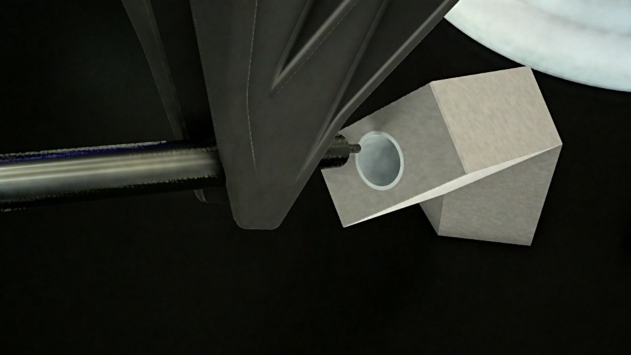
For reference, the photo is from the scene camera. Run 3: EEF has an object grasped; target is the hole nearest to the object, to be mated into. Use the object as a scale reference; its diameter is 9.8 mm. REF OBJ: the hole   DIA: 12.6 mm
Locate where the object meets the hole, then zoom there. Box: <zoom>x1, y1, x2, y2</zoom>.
<zoom>290, 80, 430, 220</zoom>
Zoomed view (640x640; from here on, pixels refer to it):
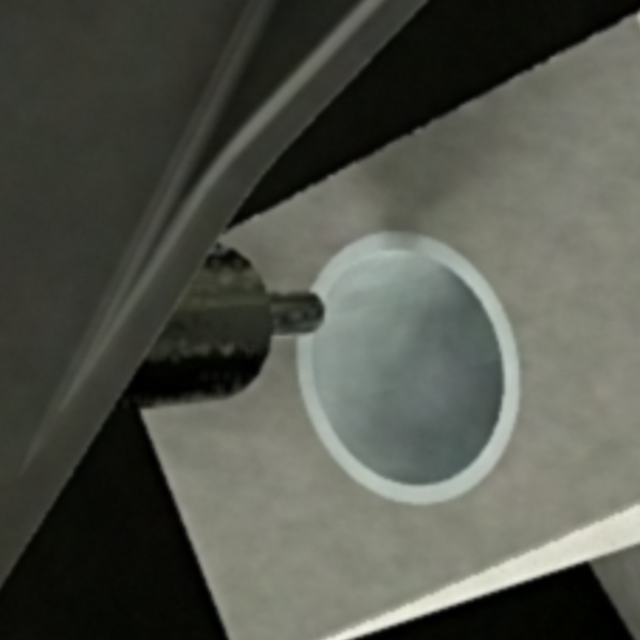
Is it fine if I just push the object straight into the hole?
Not yet. Tilt the object's back end 4 deg toward the bottom of the picture and 3 deg to the far side, pivoting on its leading end. Shift the object 4.0 mm toward the bottom of the picture. Then guide it straight in.
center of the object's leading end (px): [316, 311]
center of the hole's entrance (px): [406, 368]
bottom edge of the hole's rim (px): [434, 483]
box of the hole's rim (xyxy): [311, 250, 503, 485]
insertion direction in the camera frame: [0.64, -0.17, 0.75]
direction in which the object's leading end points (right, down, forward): [0.62, -0.08, 0.78]
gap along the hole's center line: 7.2 mm
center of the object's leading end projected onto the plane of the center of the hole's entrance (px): [400, 291]
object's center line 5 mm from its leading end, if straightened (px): [256, 325]
